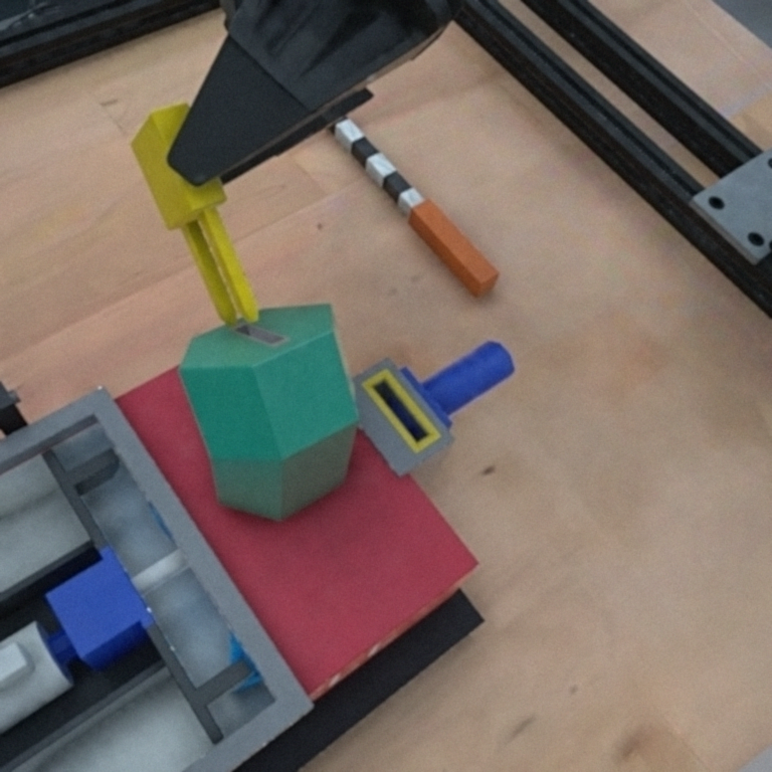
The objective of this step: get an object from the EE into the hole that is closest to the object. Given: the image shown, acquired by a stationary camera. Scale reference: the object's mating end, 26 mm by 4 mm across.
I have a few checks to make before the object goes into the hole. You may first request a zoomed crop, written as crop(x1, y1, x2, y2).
crop(40, 150, 360, 470)
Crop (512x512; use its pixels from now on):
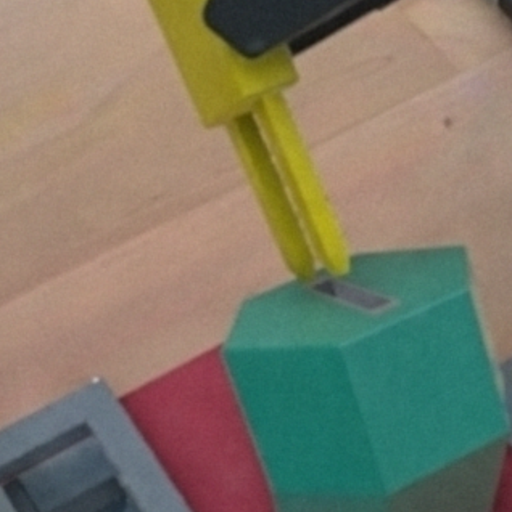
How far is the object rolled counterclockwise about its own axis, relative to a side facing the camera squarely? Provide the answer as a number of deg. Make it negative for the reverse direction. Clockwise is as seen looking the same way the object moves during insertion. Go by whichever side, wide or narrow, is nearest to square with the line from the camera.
18
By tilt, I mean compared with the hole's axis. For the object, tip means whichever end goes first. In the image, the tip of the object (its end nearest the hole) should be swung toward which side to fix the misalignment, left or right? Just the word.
left
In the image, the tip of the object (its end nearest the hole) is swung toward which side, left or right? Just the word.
right
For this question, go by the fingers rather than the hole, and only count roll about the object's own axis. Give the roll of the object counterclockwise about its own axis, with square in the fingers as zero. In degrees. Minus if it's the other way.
10
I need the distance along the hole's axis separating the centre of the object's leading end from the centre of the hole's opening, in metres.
0.0043 m
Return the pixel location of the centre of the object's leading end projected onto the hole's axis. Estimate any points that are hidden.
[342, 272]
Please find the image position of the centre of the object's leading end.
[324, 278]
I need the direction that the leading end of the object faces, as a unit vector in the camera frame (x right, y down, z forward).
[0.36, 0.91, 0.19]
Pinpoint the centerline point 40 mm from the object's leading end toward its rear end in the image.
[235, 70]
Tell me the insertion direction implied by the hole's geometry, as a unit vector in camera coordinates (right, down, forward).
[0.23, 0.89, 0.40]
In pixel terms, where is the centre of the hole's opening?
[349, 294]
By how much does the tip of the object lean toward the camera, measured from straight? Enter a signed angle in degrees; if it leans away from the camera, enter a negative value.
13°
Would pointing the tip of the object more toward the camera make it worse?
Yes
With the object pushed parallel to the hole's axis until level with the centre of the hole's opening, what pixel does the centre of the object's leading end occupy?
[331, 299]
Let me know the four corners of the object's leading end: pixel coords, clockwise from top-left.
[298, 285], [310, 280], [352, 270], [340, 275]
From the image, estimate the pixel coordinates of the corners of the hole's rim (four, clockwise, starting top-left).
[308, 287], [330, 278], [393, 300], [369, 311]
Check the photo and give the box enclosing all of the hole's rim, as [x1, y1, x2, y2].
[308, 278, 393, 311]
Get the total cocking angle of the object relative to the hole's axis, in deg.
14°
